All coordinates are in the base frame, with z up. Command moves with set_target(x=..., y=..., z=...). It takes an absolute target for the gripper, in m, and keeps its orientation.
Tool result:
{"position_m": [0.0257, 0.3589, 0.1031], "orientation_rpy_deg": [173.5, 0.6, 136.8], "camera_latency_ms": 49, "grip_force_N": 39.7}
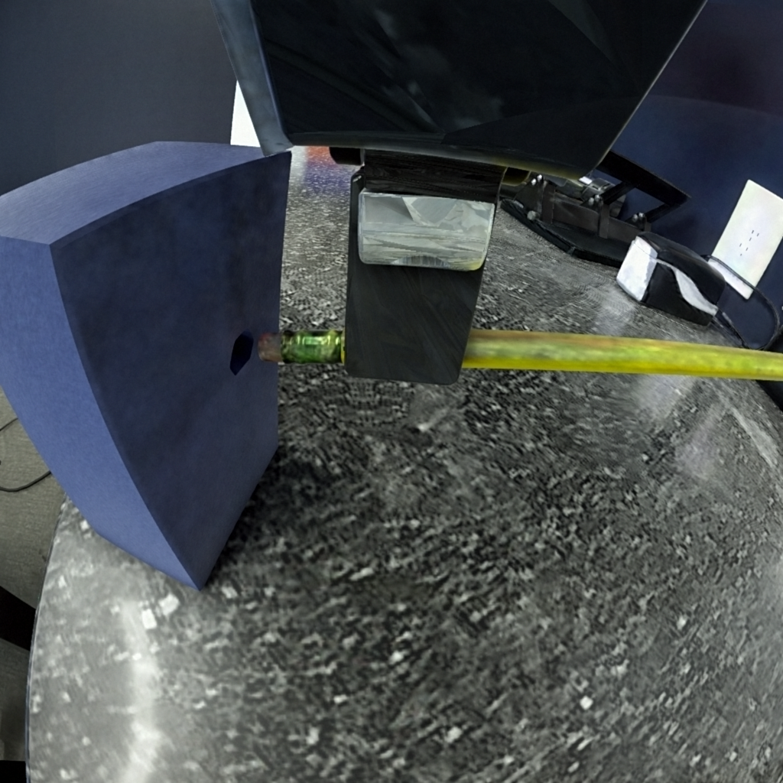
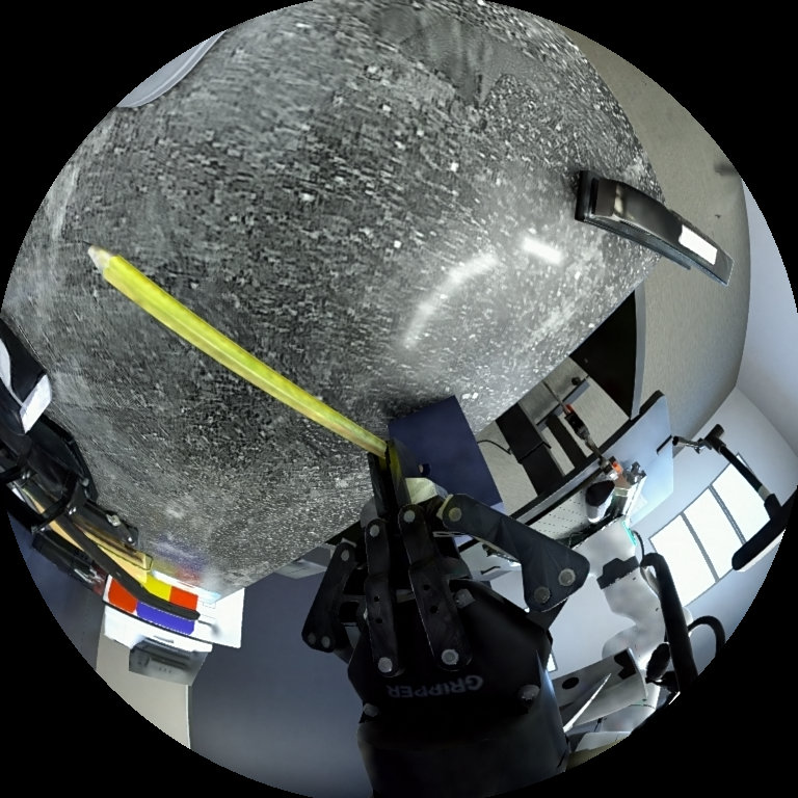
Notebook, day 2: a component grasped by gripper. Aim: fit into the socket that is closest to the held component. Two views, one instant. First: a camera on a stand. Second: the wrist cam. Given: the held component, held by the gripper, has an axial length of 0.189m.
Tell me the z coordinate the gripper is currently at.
0.1031 m
